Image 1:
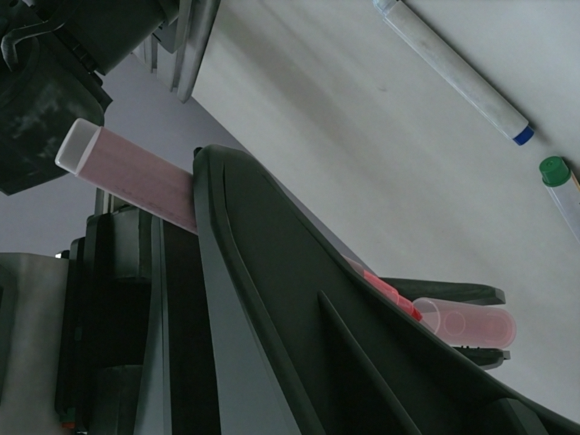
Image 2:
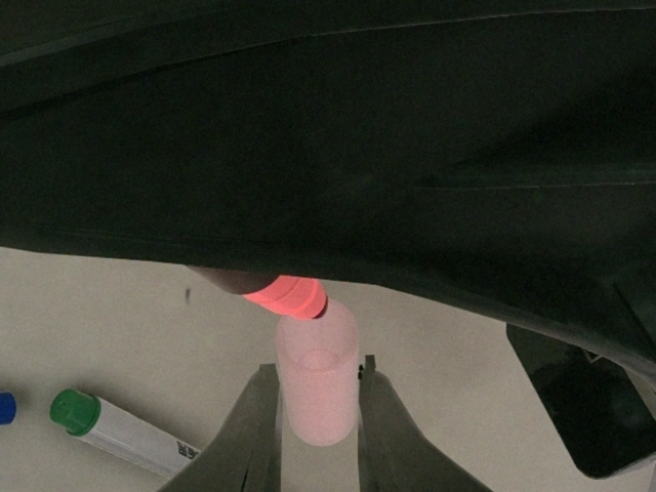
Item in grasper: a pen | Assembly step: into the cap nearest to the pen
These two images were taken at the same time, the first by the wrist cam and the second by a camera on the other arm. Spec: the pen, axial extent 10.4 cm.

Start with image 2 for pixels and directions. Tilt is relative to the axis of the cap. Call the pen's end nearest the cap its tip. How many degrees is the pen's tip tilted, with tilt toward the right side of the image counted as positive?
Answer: 17°

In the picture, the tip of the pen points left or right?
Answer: right

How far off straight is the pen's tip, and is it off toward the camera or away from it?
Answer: 6°, away from the camera

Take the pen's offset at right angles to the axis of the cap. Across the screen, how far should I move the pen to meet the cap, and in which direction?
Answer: 0.8 mm to the left

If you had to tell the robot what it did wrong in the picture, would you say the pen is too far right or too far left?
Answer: I'd say it's too far right.

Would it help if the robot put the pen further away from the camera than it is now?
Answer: No
